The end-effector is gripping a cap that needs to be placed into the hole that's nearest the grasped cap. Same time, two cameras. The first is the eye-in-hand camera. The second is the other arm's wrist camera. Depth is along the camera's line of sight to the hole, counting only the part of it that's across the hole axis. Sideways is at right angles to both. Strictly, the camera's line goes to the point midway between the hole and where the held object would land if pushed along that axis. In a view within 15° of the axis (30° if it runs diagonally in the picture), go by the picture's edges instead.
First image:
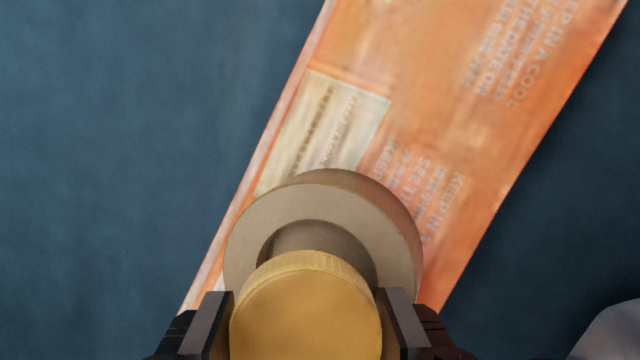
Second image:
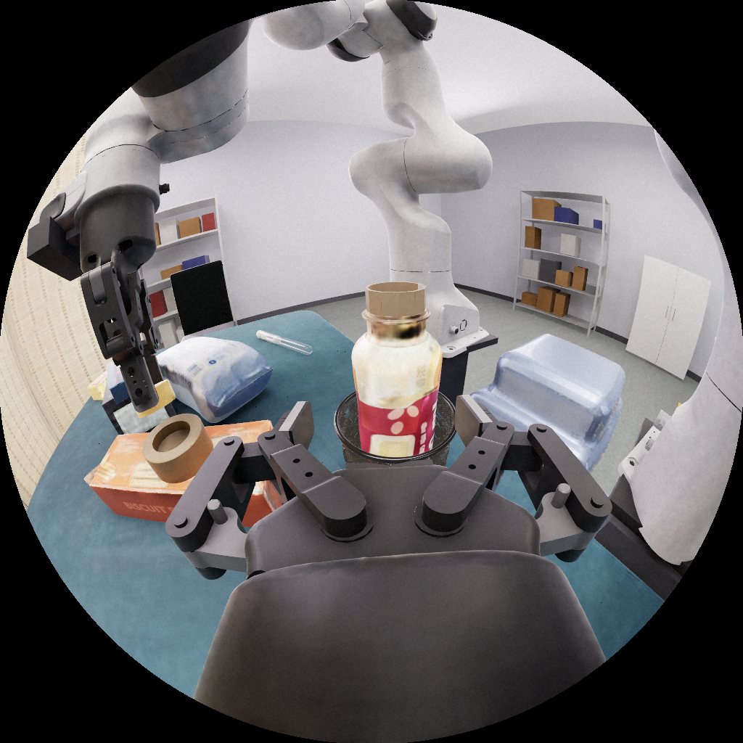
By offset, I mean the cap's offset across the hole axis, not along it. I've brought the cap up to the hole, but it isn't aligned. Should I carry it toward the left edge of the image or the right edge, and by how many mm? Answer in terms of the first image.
The left edge, 5.0 mm

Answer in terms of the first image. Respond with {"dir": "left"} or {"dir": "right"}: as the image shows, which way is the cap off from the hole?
{"dir": "right"}

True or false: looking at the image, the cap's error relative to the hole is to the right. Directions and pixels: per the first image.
True

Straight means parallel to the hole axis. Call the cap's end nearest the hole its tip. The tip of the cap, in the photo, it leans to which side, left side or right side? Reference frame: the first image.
left

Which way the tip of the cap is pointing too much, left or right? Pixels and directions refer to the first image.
It points too much to the left.

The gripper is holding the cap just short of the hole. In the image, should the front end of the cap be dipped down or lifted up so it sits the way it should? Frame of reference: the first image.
up

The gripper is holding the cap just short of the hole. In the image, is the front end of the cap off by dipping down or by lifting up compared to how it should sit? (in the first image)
down

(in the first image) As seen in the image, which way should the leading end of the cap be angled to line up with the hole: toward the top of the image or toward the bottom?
top
